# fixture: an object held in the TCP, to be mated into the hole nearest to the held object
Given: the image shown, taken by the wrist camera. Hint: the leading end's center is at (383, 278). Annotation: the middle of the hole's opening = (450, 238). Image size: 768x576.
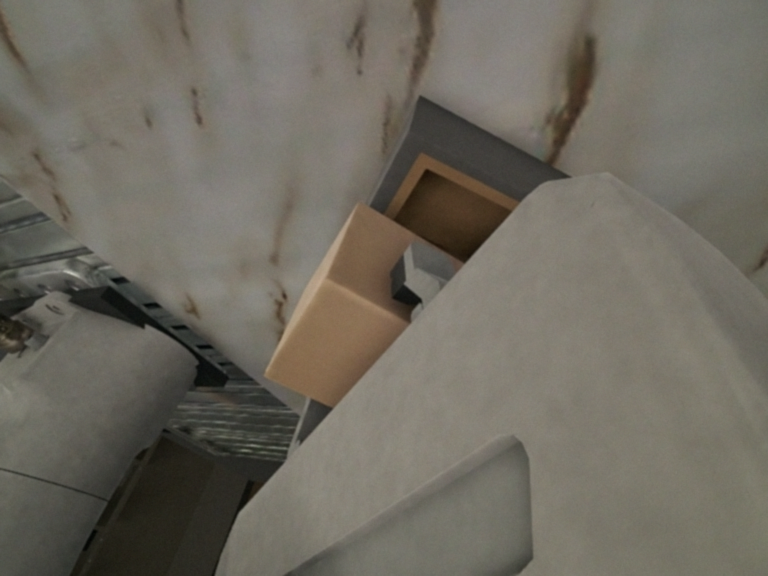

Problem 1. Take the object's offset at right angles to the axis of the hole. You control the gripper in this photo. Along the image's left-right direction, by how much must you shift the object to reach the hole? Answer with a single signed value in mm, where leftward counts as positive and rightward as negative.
-30 mm

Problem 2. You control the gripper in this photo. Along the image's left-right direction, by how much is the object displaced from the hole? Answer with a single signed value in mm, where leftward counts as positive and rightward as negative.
+30 mm

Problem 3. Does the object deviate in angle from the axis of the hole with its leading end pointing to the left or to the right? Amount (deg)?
3° left

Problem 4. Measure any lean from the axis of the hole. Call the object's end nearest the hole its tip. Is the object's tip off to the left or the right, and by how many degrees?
The left, 3°

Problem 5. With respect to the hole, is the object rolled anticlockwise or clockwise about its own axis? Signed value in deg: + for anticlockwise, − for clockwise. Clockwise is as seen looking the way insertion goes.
-5

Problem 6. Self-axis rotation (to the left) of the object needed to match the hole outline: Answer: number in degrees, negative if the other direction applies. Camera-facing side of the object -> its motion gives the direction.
+5

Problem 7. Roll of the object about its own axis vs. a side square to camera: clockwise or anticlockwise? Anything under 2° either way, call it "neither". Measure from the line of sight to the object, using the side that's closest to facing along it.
Clockwise

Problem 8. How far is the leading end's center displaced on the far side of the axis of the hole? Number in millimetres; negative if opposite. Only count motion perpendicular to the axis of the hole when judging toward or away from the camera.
+6

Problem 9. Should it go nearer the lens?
Yes

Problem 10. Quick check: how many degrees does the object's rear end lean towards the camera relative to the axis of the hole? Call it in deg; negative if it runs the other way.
+14

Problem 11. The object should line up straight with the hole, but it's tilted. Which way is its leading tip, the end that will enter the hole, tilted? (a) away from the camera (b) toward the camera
a

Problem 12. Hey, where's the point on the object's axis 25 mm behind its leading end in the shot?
(375, 311)

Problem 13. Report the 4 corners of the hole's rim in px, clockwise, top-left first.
(425, 167), (540, 225), (468, 291), (374, 250)

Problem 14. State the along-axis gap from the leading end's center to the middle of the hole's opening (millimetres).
30

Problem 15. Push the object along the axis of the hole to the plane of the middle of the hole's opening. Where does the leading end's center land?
(394, 236)
